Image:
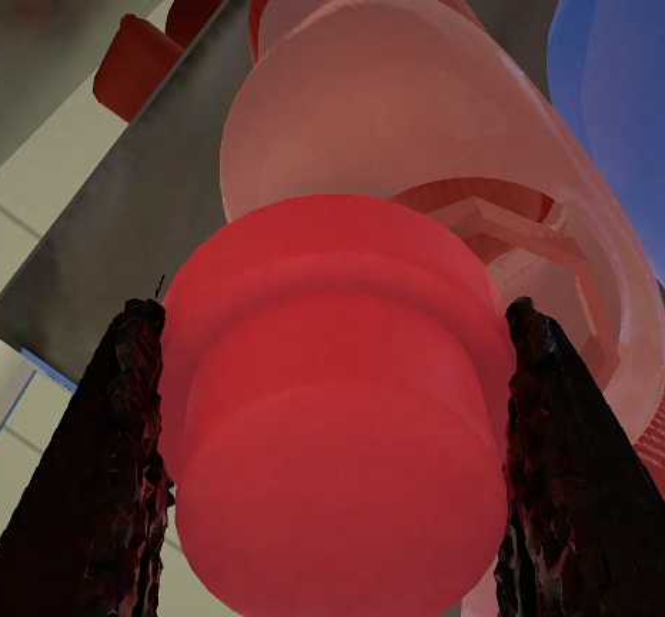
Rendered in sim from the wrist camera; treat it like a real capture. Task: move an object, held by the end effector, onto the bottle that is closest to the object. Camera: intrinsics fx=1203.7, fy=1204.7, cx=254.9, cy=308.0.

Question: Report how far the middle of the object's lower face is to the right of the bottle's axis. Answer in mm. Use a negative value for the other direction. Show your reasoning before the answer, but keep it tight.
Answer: Leading end at (330, 357), bottle at (472, 357)
Gap along the axis ≈ 3.6 mm
Pushed straight on, it lands at (330, 343)
Its miss has a component of 137.7 px to the left
Scale that way ≈ 9.58 px/mm
Offset = 137.7 / 9.58 = 14.4 mm
Answer: -14.4
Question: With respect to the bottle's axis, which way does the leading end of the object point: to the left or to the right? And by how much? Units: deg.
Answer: 0°
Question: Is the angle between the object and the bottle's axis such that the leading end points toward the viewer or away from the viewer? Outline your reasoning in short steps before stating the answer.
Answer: Leading end at (330, 357)
20 mm back along its center line: (337, 474)
If it were straight, that would be at (332, 450)
The difference has a component of 25.1 px away from the viewer
At about 10.15 px/mm, that's 25.1 / 10.15 = 2.5 mm
Its back end leans asin(2.5 / 20) = 7° that way, so its leading end points toward the viewer
Answer: toward
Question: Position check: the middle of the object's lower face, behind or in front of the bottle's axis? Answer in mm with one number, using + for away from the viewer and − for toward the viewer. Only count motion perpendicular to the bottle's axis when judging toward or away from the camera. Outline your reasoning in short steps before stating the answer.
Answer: Leading end at (330, 357), bottle at (472, 357)
Gap along the axis ≈ 3.6 mm
Pushed straight on, it lands at (330, 343)
Its miss has a component of 34.1 px toward the viewer
Scale that way ≈ 8.72 px/mm
Offset = 34.1 / 8.72 = 3.9 mm
Answer: -3.9
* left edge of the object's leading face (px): (158, 383)
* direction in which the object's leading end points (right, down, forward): [0.02, -0.48, 0.88]
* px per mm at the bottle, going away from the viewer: 8.7
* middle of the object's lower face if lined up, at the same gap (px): (476, 371)
